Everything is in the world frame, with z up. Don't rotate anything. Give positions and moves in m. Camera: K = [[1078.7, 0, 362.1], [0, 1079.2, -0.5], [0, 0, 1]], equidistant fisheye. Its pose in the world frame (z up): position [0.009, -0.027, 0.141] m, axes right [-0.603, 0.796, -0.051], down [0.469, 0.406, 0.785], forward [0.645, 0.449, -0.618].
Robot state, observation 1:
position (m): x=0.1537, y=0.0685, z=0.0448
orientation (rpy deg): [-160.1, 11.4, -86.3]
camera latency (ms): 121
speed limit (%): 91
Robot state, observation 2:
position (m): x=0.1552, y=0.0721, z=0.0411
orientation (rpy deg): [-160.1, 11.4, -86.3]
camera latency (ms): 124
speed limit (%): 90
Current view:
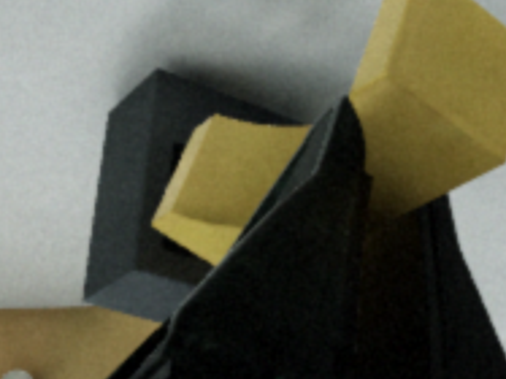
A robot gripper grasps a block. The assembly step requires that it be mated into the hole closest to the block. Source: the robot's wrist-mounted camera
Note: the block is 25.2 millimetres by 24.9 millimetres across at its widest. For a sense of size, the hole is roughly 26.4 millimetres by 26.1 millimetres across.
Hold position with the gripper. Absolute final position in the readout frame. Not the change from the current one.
x=0.1552, y=0.0721, z=0.0411

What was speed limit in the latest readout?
90%

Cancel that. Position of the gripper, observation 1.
x=0.1537, y=0.0685, z=0.0448
